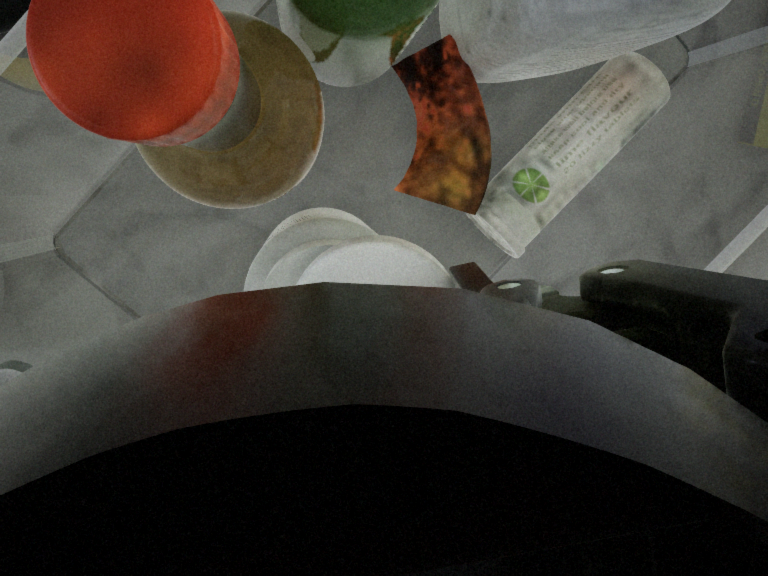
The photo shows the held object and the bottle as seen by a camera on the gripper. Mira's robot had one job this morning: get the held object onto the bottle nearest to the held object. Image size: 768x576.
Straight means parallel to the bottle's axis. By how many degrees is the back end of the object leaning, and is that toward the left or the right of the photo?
6°, toward the left.

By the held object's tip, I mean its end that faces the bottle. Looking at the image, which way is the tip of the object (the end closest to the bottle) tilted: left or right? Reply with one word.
right

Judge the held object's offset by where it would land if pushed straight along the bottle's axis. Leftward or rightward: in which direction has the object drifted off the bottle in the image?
Rightward

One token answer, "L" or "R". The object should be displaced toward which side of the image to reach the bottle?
L

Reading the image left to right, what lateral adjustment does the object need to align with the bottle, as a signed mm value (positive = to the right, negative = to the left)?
-12.3 mm
